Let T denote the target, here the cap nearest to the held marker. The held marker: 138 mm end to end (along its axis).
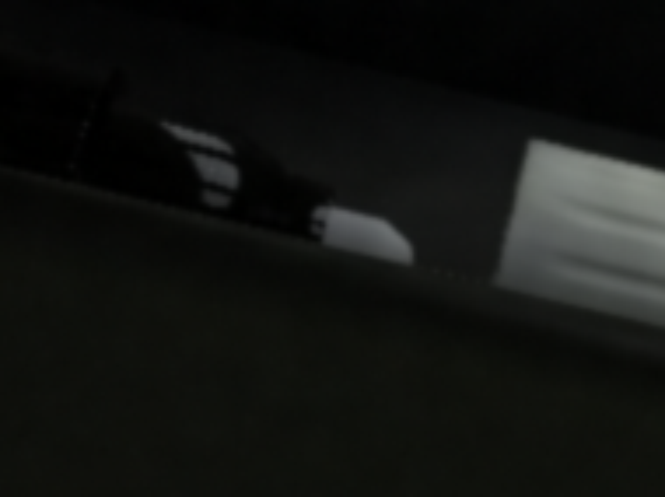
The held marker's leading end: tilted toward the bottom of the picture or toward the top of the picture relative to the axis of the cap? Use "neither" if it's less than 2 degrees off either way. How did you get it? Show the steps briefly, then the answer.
Leading end at (414, 261)
20 mm back along its center line: (112, 184)
If it were straight, that would be at (116, 187)
The difference has a component of 1.8 px toward the top of the picture
At about 15.59 px/mm, that's 1.8 / 15.59 = 0.1 mm
Its back end leans asin(0.1 / 20) = 0° that way
Answer: neither

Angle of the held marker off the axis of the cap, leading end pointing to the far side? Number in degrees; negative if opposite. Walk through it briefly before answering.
If it were straight, the held marker would be seen about 93° from end-on
It's seen about 88° from end-on
Its back end leans 93 - 88 = 5° to the near side, so its leading end points to the far side
Answer: 5
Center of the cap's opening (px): (503, 236)
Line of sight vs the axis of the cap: 90 degrees
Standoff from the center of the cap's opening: 5.2 mm
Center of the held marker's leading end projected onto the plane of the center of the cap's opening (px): (492, 280)
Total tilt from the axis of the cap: 4 degrees
